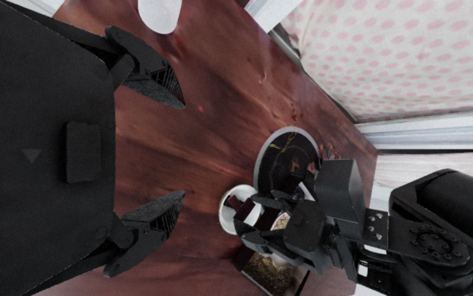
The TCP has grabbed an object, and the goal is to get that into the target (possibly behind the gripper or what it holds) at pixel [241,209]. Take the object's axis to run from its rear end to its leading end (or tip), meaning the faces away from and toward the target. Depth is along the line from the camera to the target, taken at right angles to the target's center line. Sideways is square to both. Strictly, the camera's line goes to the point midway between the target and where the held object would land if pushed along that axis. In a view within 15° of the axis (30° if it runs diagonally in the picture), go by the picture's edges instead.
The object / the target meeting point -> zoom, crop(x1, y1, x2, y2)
crop(180, 160, 280, 260)
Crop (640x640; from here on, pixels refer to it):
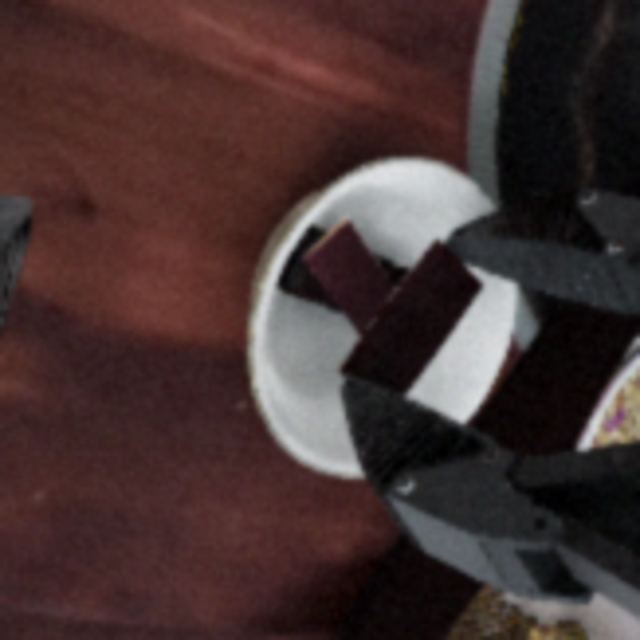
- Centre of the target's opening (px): [393, 316]
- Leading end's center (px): [411, 326]
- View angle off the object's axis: 24.7°
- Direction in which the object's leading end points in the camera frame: [-0.36, 0.45, 0.82]
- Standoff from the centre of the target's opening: 10.5 mm
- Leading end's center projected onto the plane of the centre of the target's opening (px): [395, 316]
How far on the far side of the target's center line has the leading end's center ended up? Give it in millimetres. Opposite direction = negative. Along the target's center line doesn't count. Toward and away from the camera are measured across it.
0.8
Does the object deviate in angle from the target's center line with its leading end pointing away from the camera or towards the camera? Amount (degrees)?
21.6° away
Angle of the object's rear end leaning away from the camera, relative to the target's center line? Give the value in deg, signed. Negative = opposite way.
-21.6
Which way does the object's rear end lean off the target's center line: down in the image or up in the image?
Up
